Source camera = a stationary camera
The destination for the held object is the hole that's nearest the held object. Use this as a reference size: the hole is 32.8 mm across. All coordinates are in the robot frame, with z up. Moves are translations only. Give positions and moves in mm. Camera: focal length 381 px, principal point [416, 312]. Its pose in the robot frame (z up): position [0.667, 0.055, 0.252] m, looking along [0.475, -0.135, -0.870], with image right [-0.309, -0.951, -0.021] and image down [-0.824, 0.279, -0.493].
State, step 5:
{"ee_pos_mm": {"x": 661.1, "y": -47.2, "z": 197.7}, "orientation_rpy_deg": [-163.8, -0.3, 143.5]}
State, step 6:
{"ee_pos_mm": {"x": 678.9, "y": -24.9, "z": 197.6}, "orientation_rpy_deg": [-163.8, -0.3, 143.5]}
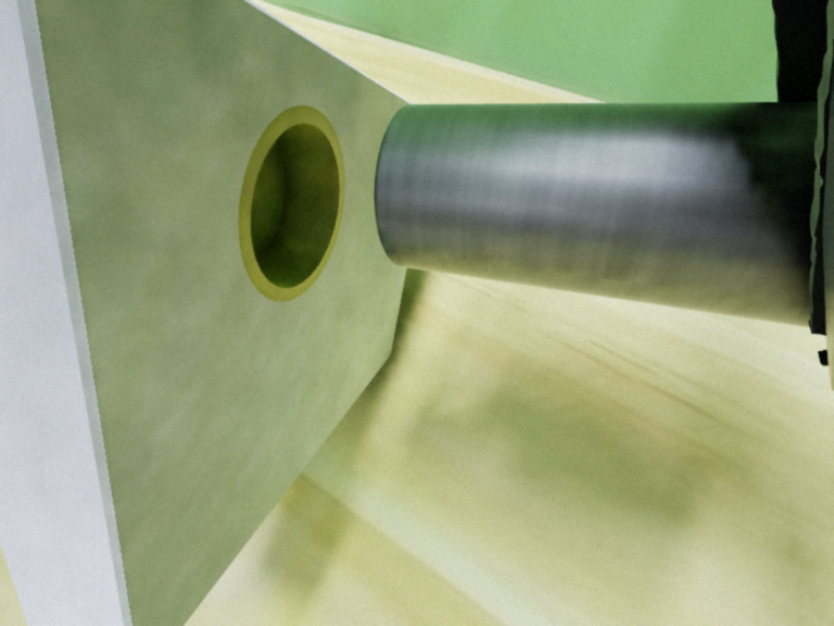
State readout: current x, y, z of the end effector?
{"x": 678.9, "y": -24.9, "z": 197.6}
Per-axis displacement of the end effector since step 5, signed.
{"x": 17.8, "y": 22.3, "z": -0.1}
